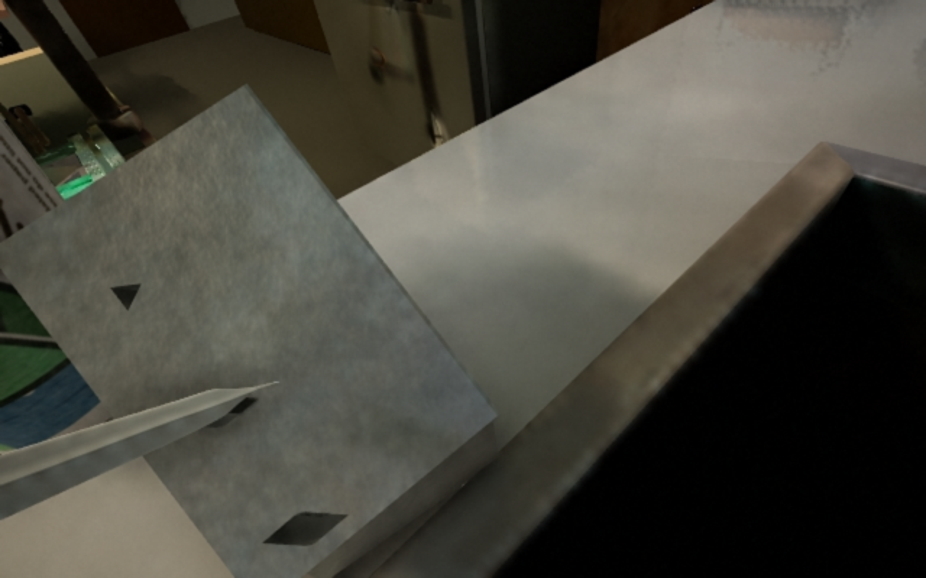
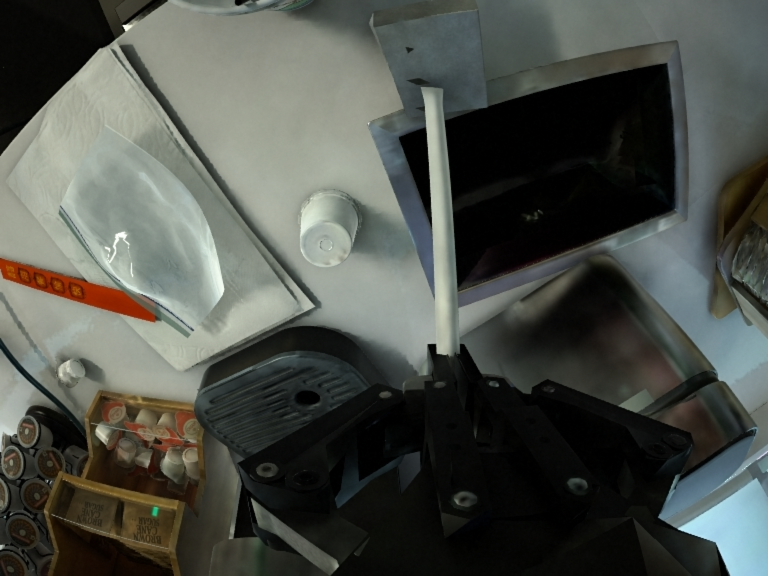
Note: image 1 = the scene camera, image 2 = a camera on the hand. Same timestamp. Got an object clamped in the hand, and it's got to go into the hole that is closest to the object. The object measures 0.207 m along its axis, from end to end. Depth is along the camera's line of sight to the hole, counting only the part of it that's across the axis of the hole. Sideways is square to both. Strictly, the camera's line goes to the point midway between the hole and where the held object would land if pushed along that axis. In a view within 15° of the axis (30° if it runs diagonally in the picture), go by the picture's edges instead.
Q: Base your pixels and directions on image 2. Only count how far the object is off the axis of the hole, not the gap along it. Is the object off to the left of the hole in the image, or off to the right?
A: It's off to the right.
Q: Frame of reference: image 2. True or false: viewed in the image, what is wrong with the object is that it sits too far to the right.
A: True
